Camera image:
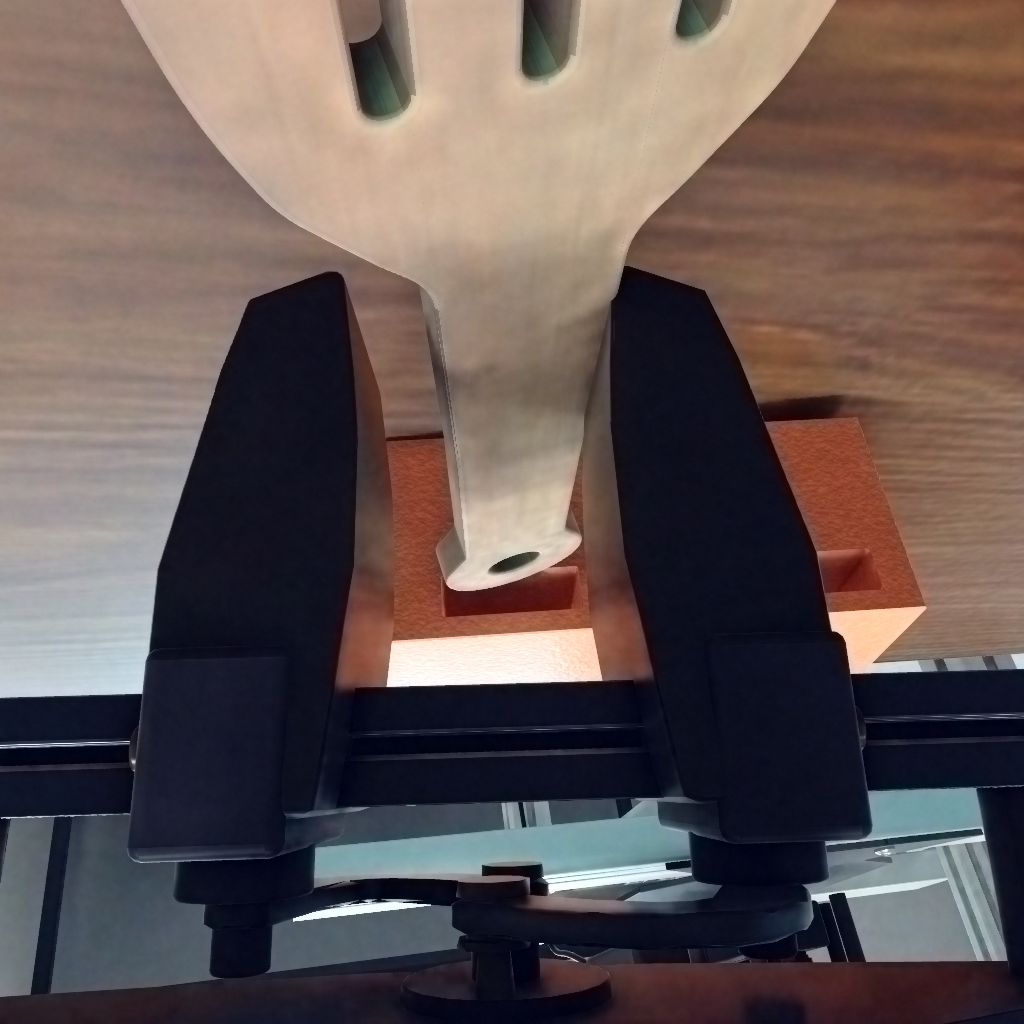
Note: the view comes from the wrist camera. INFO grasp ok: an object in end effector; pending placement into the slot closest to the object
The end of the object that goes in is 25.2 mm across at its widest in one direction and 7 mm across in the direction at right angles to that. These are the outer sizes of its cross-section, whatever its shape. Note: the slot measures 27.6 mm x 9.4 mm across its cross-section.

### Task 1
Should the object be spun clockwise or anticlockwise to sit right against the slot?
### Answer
clockwise
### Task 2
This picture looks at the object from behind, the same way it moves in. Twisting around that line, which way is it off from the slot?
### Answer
Counterclockwise.
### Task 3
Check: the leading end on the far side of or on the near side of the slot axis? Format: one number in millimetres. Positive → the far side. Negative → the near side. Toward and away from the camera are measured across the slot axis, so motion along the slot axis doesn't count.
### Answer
1.7
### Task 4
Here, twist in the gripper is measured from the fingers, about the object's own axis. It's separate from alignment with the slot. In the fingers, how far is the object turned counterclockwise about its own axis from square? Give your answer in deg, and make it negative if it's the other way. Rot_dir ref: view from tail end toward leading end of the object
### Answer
17
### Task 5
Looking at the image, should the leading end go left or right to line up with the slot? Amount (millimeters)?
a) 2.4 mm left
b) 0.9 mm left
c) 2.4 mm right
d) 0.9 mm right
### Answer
d
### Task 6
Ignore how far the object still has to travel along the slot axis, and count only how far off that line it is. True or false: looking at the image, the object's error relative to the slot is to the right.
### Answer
False
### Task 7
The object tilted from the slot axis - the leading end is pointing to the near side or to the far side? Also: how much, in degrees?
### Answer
Far side, 12 deg
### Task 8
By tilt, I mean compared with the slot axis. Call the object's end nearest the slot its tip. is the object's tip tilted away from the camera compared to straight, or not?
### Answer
yes
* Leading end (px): (508, 565)
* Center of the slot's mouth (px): (511, 591)
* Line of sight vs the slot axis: 27 deg
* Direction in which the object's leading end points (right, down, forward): [-0.01, 0.33, 0.94]
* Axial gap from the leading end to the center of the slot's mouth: 7.4 mm
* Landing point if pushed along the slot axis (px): (507, 583)
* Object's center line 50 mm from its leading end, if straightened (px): (514, 397)
